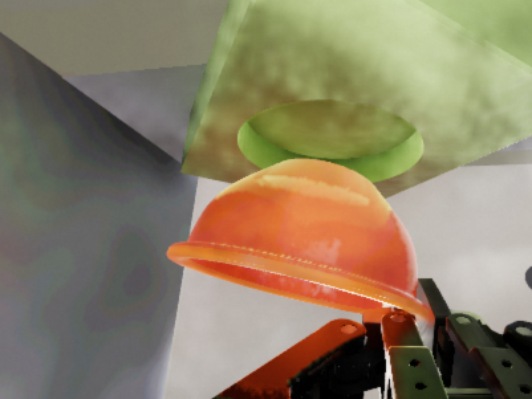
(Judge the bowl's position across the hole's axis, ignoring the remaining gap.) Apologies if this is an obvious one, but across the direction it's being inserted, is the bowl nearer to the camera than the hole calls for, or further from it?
further
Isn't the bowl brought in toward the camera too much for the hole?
No
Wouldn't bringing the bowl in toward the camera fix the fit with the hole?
Yes
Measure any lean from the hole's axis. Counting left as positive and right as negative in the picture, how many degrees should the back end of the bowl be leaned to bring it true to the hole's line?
-11°
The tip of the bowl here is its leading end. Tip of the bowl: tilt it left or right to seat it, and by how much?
Left by 11°
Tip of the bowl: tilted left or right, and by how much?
Right by 11°
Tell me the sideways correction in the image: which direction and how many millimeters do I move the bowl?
Right, 1.5 mm
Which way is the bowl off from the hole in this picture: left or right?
left
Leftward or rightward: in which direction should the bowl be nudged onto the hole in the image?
Rightward
